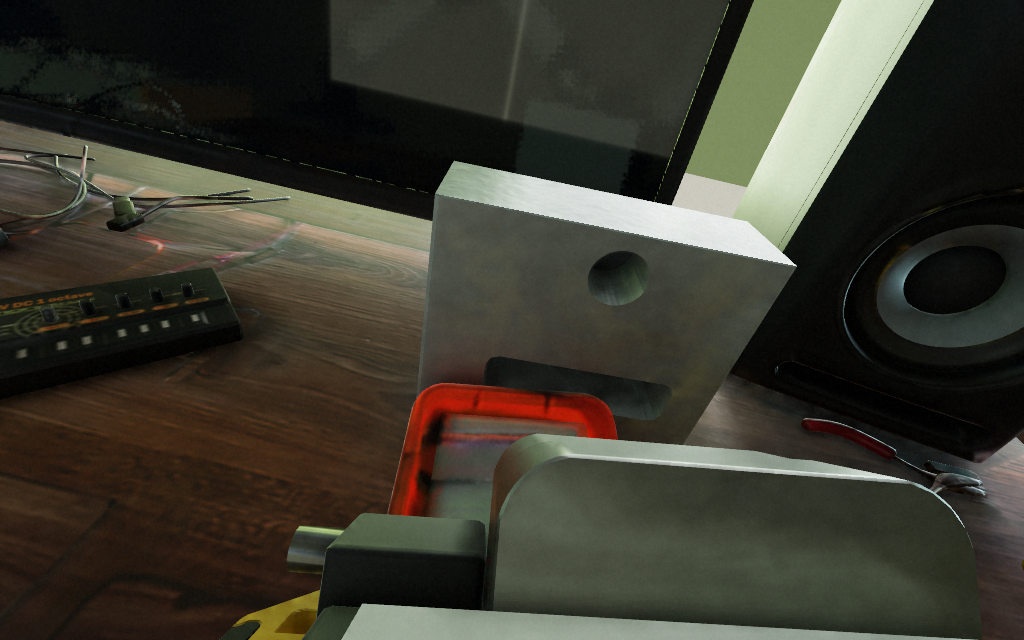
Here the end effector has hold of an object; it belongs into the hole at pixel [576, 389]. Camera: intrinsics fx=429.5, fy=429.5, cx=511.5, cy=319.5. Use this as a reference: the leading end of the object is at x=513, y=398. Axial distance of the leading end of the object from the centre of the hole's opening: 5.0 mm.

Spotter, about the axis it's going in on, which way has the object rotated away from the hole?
Counterclockwise
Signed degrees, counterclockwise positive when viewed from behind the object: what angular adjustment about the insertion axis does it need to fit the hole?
-6
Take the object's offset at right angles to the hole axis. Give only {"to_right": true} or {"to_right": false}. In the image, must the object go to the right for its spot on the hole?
{"to_right": true}
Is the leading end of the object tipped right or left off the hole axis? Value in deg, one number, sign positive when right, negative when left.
0
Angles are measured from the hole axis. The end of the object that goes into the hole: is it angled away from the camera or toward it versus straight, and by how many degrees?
Toward the camera, 9°
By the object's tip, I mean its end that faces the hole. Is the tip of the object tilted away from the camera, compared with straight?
No
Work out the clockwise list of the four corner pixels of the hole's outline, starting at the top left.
x=487, y=354, x=676, y=386, x=656, y=422, x=479, y=392
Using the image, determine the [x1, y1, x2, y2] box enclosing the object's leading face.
[434, 379, 595, 416]
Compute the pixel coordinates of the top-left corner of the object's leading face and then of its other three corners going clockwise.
x=434, y=379, x=595, y=391, x=586, y=416, x=435, y=406
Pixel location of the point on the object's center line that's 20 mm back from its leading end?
x=512, y=439
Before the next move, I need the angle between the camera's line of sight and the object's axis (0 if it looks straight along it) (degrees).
53 degrees
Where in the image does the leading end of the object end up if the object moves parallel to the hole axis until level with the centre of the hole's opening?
x=514, y=390
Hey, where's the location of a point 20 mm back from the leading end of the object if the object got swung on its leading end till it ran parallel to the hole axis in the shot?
x=511, y=435
